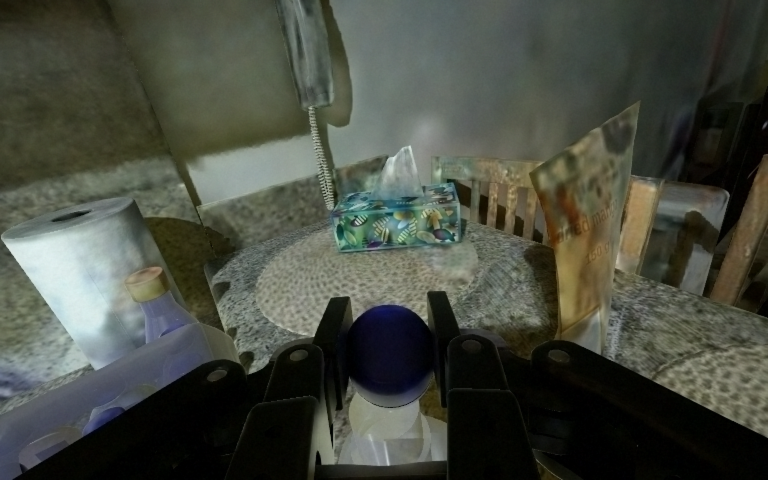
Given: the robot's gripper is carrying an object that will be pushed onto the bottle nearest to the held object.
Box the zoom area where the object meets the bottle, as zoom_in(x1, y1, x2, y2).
zoom_in(260, 250, 490, 480)
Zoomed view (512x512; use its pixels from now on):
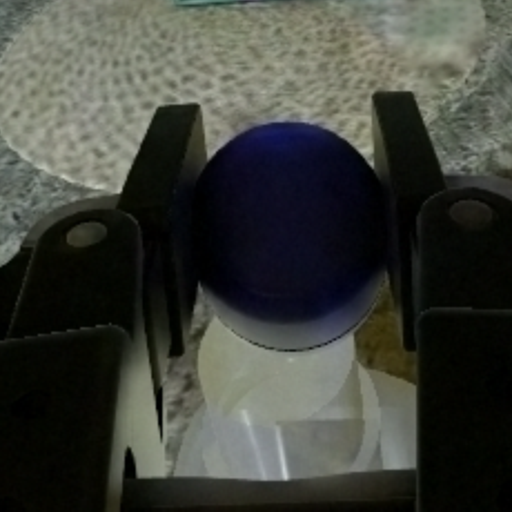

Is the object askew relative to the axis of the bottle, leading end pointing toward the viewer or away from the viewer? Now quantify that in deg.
25° away

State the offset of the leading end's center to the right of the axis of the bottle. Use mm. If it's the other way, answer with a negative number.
5.7

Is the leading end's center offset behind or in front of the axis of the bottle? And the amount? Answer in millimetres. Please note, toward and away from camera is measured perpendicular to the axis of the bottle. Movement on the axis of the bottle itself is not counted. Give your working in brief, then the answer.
Leading end at [292, 254], bottle at [275, 347]
Gap along the axis ≈ 13.0 mm
Pushed straight on, it lands at [302, 309]
Its miss has a component of 31.4 px away from the viewer
Scale that way ≈ 5.08 px/mm
Offset = 31.4 / 5.08 = 6.2 mm
Final answer: 6.2 mm behind
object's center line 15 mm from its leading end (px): [286, 219]
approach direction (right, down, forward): [0.14, 0.89, 0.43]
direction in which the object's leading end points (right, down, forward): [0.08, 0.64, 0.77]
